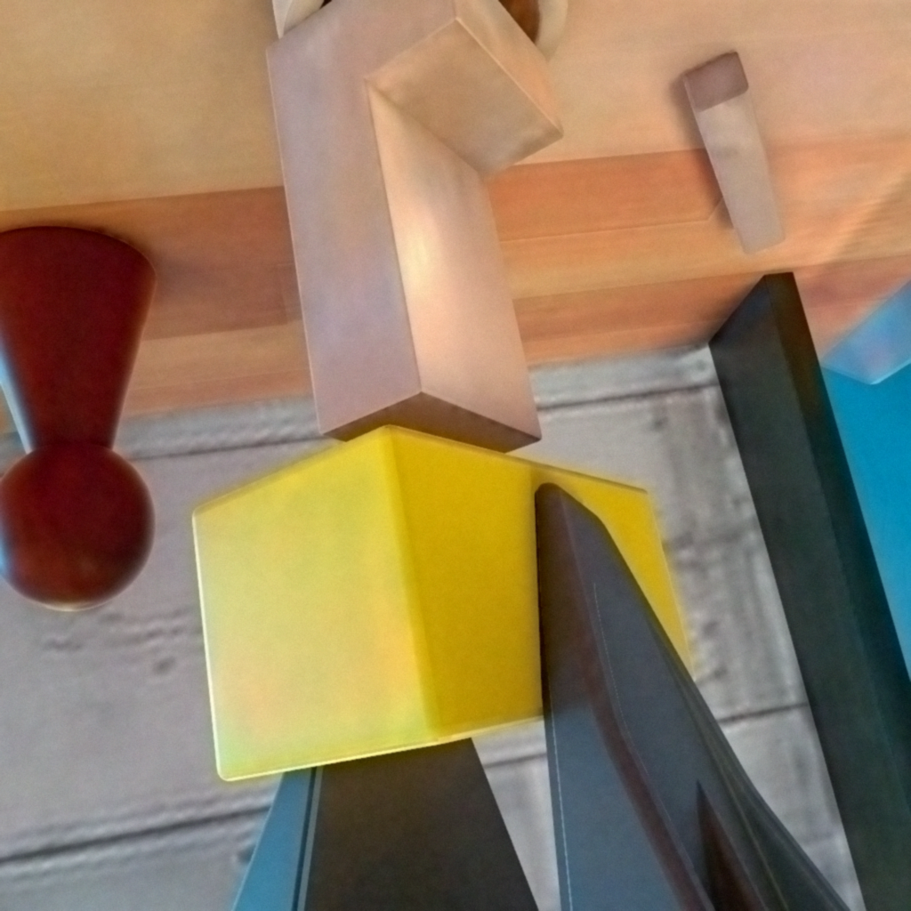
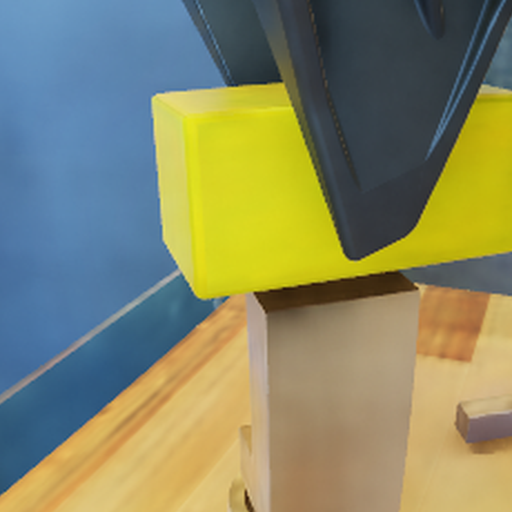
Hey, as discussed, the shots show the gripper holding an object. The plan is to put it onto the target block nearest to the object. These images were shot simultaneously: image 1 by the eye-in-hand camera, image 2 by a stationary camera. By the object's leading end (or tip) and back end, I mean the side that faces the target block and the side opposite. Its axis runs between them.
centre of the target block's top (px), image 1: (442, 438)
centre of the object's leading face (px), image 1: (452, 496)
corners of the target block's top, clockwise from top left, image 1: (318, 437), (424, 392), (549, 439), (456, 473)
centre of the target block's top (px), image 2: (332, 283)
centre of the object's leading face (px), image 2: (340, 247)
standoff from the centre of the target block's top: 7.3 mm
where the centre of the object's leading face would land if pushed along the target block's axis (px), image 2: (340, 284)
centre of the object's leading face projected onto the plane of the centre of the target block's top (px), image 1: (442, 442)
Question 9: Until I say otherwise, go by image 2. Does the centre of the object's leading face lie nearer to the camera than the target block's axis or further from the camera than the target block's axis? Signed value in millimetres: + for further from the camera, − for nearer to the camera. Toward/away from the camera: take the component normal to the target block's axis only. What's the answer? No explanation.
-0.4
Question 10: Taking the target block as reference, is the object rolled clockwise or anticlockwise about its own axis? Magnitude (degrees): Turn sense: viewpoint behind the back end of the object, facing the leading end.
2 degrees anticlockwise
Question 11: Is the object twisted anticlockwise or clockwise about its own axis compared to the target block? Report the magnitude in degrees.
2 degrees anticlockwise
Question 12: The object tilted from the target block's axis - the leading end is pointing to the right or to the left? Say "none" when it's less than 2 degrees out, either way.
none
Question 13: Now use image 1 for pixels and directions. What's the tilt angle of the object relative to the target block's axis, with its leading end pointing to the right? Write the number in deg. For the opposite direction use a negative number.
0
